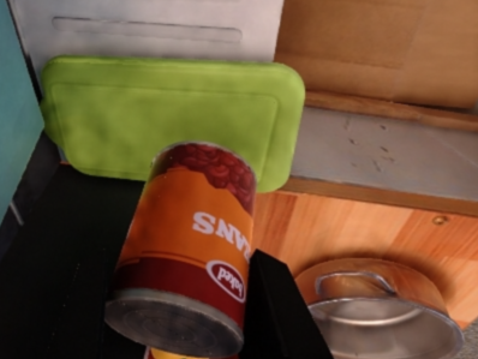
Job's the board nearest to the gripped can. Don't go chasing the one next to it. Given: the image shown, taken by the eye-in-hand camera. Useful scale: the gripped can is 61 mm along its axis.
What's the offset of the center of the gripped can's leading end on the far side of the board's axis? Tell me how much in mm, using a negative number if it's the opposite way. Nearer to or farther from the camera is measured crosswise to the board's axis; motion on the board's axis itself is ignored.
-9.4
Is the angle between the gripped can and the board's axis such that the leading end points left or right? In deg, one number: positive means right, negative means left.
0.7
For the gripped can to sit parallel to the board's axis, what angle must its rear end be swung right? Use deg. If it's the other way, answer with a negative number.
0.7
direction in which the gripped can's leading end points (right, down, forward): [0.22, -0.70, 0.68]
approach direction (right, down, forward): [0.20, -0.65, 0.73]
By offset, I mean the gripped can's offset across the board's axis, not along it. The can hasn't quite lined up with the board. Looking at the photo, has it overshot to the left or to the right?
It has overshot to the right.
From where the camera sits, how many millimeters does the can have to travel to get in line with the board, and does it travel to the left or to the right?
24.4 mm, to the left
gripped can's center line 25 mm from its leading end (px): (191,229)
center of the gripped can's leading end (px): (202,178)
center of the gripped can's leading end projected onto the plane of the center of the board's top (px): (211,134)
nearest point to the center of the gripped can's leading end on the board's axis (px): (143,177)
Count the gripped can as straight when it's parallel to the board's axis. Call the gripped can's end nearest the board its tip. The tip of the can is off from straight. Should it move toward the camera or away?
away
